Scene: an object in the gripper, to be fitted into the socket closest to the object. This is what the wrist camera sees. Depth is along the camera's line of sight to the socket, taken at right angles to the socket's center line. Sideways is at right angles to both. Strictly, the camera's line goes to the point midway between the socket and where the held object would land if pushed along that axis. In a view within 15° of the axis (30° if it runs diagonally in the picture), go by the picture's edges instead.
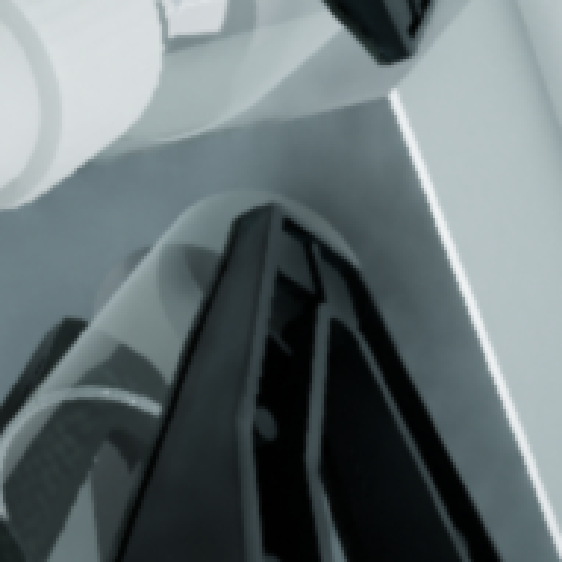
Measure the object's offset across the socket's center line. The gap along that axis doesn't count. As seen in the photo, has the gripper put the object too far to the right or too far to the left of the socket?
It has put it too far to the right.
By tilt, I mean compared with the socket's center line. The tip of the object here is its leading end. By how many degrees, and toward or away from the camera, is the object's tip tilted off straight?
5 degrees, away from the camera.
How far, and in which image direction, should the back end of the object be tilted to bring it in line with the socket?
3° to the left
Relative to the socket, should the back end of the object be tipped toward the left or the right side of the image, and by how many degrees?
Toward the left side, 3 degrees
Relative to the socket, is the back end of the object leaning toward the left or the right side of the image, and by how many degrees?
Toward the right side, 3 degrees
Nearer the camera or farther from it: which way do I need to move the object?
Farther from it.
